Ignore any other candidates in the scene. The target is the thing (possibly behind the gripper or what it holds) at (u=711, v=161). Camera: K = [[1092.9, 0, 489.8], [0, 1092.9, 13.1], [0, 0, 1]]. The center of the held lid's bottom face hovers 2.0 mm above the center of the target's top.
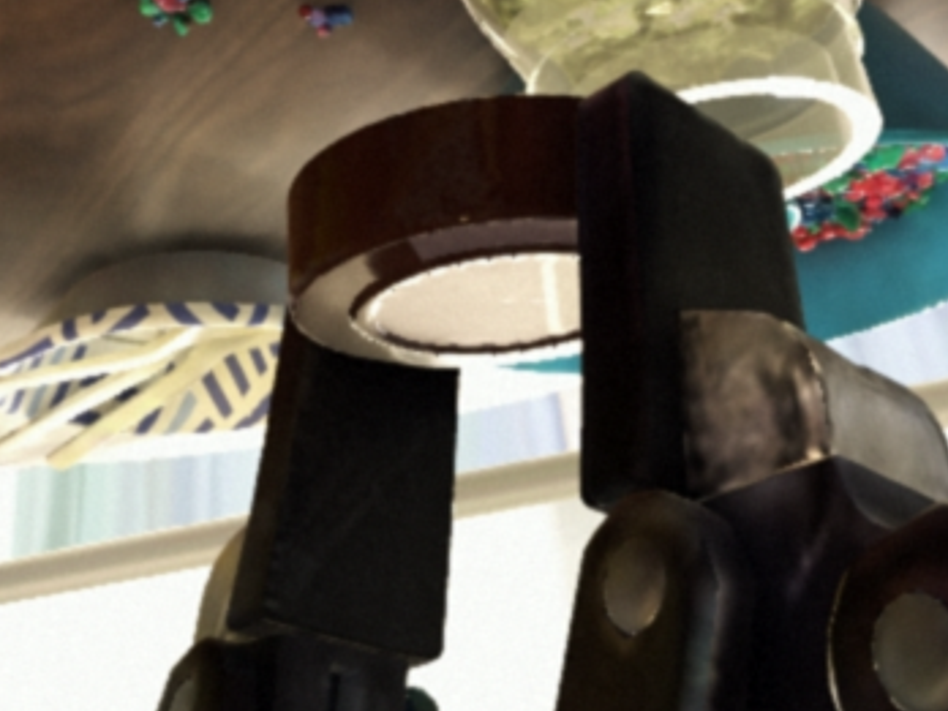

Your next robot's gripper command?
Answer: Move the held lid 24 mm right and 6 mm away from the camera. Then guide it straight on.
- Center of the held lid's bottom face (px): [496, 194]
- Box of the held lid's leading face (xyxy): [287, 91, 701, 270]
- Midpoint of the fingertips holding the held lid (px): [513, 212]
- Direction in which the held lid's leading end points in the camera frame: [-0.09, -0.82, 0.56]
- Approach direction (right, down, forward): [-0.12, -0.84, 0.54]
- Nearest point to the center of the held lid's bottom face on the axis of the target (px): [716, 177]
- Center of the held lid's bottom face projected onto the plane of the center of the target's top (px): [494, 177]
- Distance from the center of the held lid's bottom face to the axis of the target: 25 mm
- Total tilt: 2 deg
